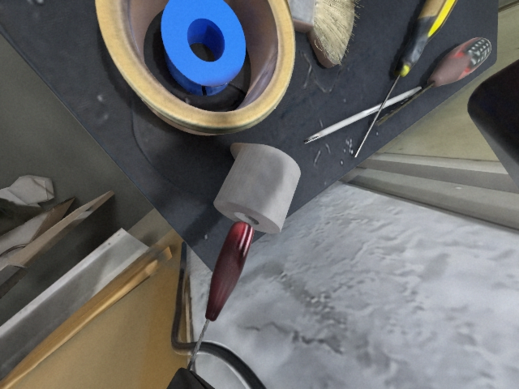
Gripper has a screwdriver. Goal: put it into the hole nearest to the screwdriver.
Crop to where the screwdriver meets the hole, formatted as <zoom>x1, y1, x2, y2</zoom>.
<zoom>170, 180, 310, 320</zoom>
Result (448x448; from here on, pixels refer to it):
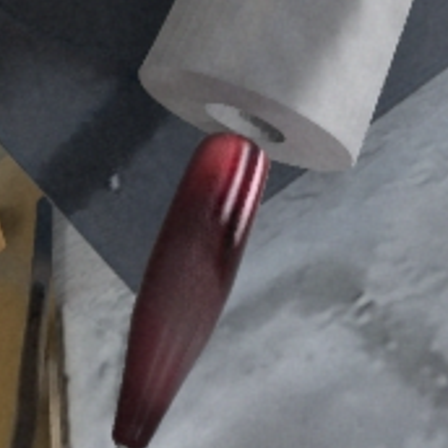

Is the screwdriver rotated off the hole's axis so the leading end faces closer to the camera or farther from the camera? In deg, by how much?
20 degrees farther

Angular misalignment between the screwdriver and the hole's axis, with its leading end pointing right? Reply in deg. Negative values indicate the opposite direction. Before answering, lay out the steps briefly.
Leading end at (236, 146)
50 mm back along its center line: (146, 389)
If it were straight, that would be at (132, 387)
The difference has a component of 12.2 px right
At about 5.65 px/mm, that's 12.2 / 5.65 = 2.2 mm
Its tail end leans asin(2.2 / 50) = 3° that way, so its leading end points left
Answer: -3

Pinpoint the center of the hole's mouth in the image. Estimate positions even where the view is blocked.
(244, 123)

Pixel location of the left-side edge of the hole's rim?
(204, 106)

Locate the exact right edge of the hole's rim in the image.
(285, 140)

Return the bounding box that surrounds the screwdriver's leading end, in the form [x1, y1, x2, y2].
[206, 126, 267, 166]

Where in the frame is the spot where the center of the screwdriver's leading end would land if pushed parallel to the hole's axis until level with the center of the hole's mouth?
(245, 127)

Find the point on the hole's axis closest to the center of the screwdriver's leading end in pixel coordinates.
(236, 143)
